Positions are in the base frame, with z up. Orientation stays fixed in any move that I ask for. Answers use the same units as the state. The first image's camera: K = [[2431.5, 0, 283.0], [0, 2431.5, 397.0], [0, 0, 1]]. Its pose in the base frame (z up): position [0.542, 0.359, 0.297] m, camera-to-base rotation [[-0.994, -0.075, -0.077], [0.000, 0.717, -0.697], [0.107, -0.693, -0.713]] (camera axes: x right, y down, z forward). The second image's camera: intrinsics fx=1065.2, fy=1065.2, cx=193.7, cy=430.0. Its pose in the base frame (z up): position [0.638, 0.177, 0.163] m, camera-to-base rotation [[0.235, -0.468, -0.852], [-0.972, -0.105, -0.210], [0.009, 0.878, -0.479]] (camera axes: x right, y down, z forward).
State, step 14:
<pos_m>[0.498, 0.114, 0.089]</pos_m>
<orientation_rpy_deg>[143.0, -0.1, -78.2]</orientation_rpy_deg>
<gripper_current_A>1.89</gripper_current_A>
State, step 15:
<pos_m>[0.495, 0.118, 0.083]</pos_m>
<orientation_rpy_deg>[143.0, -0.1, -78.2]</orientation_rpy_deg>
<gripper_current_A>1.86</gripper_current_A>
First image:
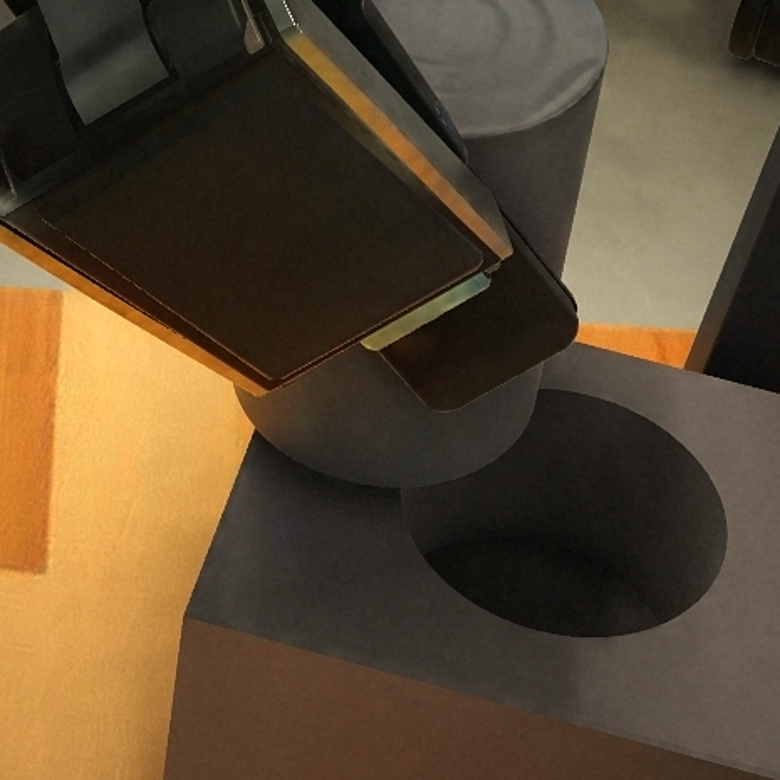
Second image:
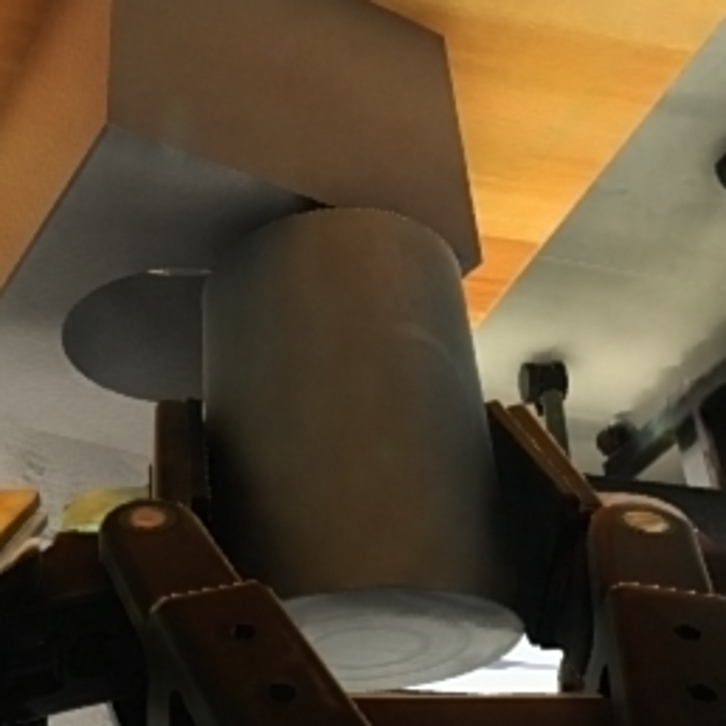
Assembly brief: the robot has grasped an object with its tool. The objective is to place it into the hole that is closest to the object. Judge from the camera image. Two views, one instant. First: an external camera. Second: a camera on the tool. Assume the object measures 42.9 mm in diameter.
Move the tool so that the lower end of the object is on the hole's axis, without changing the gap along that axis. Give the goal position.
[0.470, 0.137, 0.083]

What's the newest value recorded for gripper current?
1.86 A

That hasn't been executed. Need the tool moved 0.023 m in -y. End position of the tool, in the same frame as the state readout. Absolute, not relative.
[0.495, 0.095, 0.083]

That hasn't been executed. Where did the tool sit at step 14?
[0.498, 0.114, 0.089]
